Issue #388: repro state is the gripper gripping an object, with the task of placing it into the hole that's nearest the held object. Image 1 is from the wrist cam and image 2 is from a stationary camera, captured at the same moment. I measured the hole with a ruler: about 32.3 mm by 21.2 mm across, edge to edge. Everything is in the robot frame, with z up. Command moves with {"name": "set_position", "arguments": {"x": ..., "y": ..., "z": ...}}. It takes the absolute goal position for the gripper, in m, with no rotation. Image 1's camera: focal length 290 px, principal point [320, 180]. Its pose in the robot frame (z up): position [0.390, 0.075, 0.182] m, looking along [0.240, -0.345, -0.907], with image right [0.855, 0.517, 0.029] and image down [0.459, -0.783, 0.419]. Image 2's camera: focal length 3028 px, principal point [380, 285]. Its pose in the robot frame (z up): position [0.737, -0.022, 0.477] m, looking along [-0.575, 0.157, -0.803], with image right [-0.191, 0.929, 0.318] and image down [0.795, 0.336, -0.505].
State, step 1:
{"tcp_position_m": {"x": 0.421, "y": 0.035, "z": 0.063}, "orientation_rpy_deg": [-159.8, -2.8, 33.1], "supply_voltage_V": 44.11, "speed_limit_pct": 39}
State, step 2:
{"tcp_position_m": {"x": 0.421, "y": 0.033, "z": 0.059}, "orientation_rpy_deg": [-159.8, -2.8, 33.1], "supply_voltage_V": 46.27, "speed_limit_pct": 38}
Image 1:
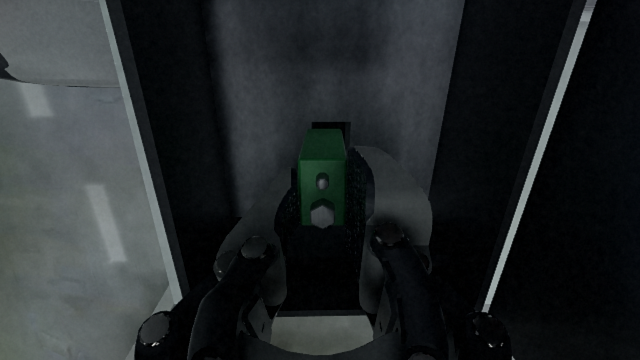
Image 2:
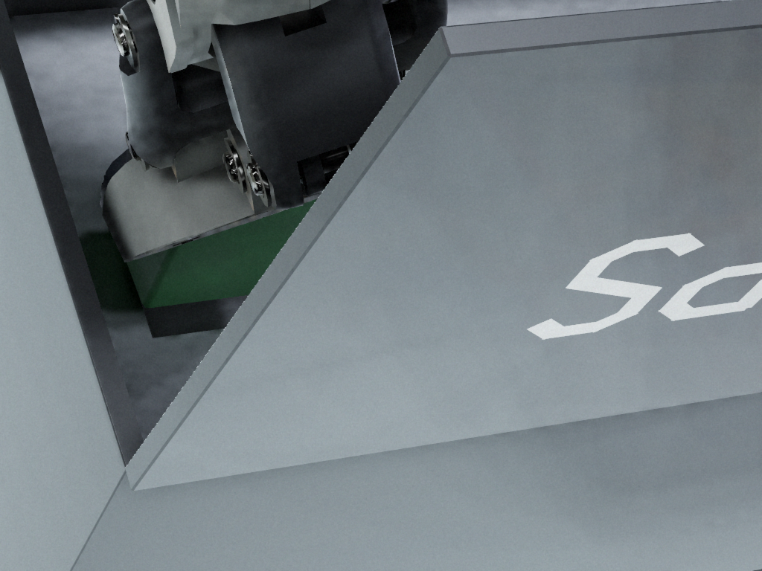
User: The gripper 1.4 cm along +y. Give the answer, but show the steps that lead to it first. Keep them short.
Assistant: Now at {"x": 0.421, "y": 0.033, "z": 0.059}
Move by {"x": 0.000, "y": 0.014, "z": 0.000}
x: 0.421 + 0.000 = 0.421
y: 0.033 + 0.014 = 0.047
z: 0.059 + 0.000 = 0.059
Answer: {"name": "set_position", "arguments": {"x": 0.421, "y": 0.047, "z": 0.059}}

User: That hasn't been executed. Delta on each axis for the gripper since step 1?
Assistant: {"x": 0.000, "y": -0.002, "z": -0.004}

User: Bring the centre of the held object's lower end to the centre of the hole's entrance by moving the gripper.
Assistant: {"name": "set_position", "arguments": {"x": 0.423, "y": 0.037, "z": 0.058}}
